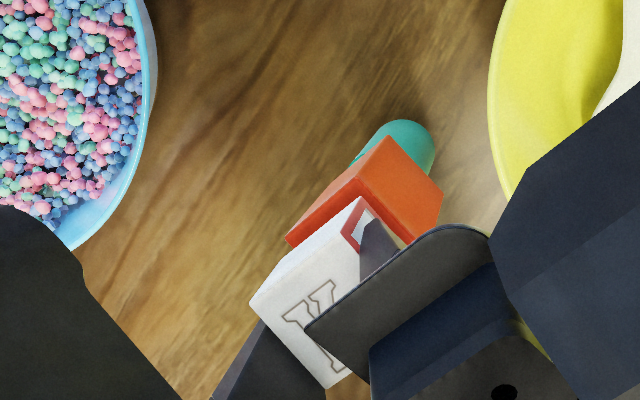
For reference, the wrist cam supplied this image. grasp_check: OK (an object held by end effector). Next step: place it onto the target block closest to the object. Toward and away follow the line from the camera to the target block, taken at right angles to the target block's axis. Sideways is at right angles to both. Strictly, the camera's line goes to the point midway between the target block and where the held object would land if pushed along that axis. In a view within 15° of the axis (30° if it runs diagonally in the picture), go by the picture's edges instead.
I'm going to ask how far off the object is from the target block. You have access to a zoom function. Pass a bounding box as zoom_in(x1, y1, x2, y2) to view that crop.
zoom_in(240, 50, 560, 370)
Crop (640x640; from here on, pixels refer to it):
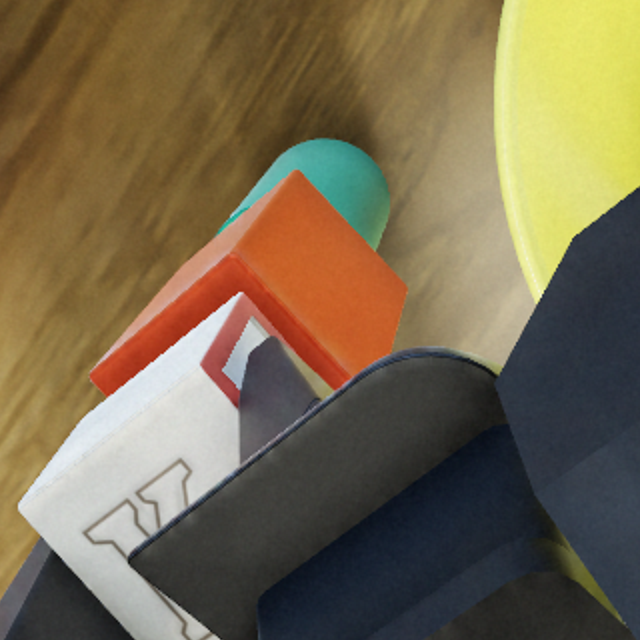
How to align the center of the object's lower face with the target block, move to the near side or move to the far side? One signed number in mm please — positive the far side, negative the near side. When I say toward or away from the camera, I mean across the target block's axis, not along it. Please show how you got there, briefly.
Leading end at x=228, y=433, target block at x=227, y=393
Gap along the axis ≈ 5.6 mm
Pushed straight on, it lands at x=236, y=418
Its miss has a component of 17.3 px to the far side
Scale that way ≈ 6.59 px/mm
Offset = 17.3 / 6.59 = 2.6 mm
So: -2.6
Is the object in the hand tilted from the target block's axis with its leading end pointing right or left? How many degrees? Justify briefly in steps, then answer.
Leading end at x=228, y=433
20 mm back along its center line: x=200, y=494
If it were straight, that would be at x=196, y=492
The difference has a component of 4.1 px right
At about 8.2 px/mm, that's 4.1 / 8.2 = 0.5 mm
Its tail end leans asin(0.5 / 20) = 1° that way, so its leading end points left
So: 1° left
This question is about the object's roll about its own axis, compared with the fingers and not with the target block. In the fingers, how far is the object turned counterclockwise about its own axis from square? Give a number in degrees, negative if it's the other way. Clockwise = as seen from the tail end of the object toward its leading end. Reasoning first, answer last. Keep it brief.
Across its leading end, its midline runs from x=160, y=355 to x=296, y=511
Square in the fingers, that would run from x=158, y=356 to x=298, y=510
So it's rolled about 1° clockwise
So: -1
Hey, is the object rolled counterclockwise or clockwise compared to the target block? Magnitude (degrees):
1° clockwise
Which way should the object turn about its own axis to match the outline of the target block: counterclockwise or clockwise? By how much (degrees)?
1° counterclockwise
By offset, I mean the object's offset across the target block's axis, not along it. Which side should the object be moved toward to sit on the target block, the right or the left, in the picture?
left
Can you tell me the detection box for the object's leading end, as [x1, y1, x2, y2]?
[82, 289, 381, 568]
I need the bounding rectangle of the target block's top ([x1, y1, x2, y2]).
[83, 248, 377, 529]
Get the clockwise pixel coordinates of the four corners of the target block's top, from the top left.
x=83, y=377, x=232, y=248, x=377, y=410, x=222, y=529
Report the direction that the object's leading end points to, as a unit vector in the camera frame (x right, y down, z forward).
[0.22, -0.28, 0.93]
